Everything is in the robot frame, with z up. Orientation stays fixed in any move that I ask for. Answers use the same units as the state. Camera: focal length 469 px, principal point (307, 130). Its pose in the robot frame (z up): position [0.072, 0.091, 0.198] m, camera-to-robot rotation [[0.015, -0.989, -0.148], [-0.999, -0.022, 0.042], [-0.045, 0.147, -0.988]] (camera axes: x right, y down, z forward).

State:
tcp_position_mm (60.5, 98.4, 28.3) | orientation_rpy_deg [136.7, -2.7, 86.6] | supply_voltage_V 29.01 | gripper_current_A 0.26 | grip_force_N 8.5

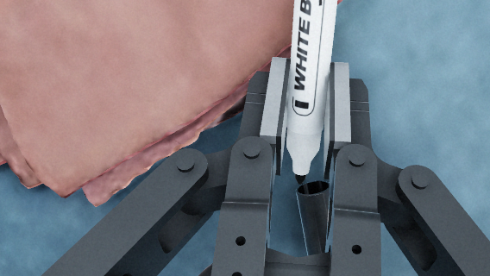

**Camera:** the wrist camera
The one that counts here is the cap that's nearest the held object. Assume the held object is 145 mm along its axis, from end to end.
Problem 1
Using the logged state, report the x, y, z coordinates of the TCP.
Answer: (60.5, 98.4, 28.3)
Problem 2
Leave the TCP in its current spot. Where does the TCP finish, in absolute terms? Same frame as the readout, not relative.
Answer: (60.5, 98.4, 28.3)
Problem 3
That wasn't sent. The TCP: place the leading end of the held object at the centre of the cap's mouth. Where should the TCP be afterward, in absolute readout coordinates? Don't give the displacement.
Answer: (58.2, 93.0, 25.8)
